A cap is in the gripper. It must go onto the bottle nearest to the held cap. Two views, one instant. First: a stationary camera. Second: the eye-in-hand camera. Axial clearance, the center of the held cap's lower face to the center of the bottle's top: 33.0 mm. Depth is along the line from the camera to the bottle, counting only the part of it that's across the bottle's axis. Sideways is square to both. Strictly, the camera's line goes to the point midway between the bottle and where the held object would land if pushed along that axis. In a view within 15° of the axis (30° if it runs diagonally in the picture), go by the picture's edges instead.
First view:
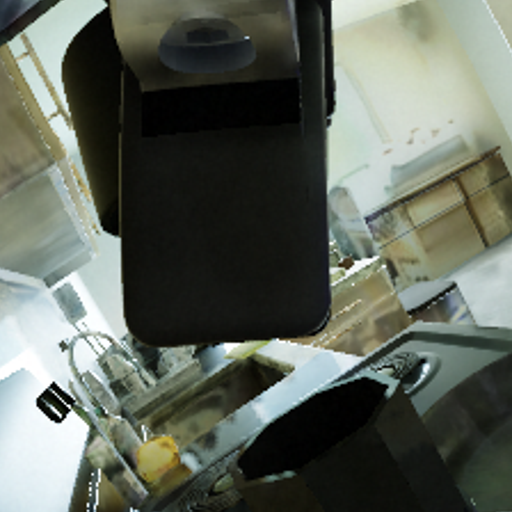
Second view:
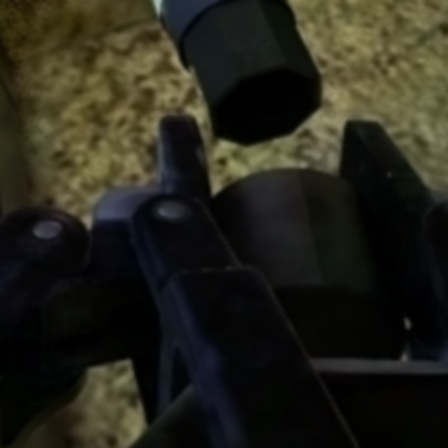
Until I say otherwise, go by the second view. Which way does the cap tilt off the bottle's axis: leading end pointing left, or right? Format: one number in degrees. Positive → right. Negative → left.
8

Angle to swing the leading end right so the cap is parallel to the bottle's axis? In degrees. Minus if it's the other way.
-8

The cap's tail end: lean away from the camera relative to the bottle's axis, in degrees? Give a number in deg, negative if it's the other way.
-14

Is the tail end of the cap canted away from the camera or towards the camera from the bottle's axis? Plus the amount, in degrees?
towards, 14°

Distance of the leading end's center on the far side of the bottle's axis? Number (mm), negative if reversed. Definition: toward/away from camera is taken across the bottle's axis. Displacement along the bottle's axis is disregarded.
-7.0

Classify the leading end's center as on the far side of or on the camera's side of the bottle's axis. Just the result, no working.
camera's side
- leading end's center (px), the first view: (214, 192)
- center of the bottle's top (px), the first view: (309, 425)
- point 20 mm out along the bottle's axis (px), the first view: (230, 296)
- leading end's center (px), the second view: (283, 231)
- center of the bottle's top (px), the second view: (265, 107)
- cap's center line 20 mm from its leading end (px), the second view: (300, 322)
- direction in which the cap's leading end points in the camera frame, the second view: [0.03, -0.58, 0.82]
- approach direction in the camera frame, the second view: [-0.19, -0.70, 0.69]
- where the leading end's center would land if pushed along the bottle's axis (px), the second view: (232, 98)
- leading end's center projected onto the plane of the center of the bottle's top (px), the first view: (331, 392)
